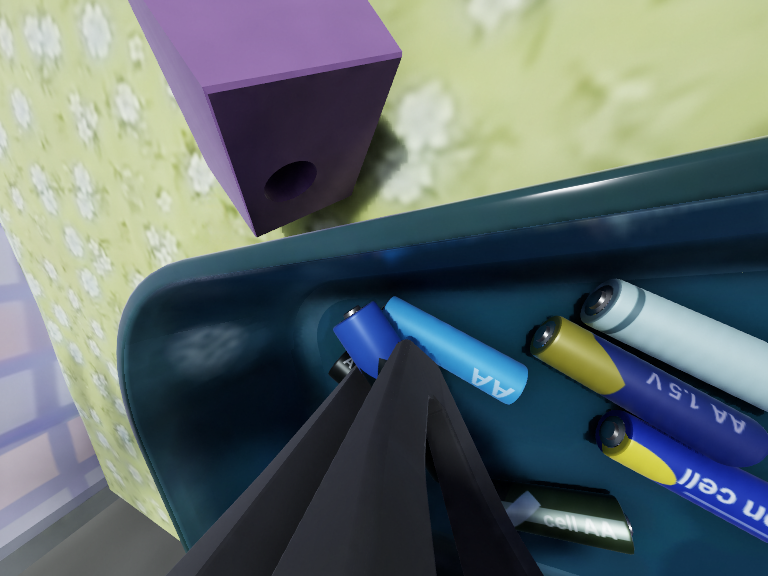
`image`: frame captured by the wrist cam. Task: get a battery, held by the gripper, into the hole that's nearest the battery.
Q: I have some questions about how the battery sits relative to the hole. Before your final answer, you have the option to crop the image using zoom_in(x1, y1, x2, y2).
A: zoom_in(130, 80, 480, 430)
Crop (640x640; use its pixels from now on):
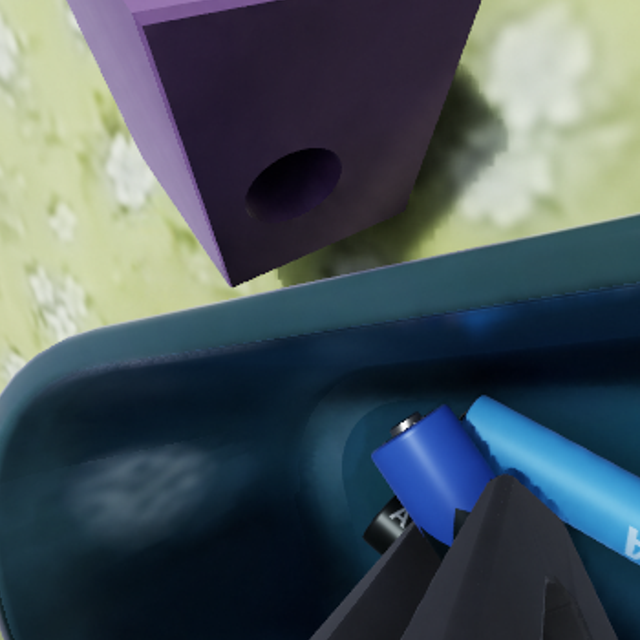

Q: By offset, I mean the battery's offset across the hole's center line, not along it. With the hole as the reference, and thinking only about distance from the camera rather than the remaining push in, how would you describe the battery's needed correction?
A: Closer to the camera

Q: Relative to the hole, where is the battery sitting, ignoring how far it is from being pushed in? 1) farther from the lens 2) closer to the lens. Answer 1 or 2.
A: 1

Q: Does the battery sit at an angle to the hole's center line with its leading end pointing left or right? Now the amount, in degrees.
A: 0 degrees
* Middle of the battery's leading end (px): (403, 420)
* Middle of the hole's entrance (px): (295, 188)
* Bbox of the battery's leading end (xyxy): [367, 396, 437, 444]
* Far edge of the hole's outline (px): (308, 211)
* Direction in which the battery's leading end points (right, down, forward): [-0.56, -0.83, 0.01]
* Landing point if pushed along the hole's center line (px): (270, 223)
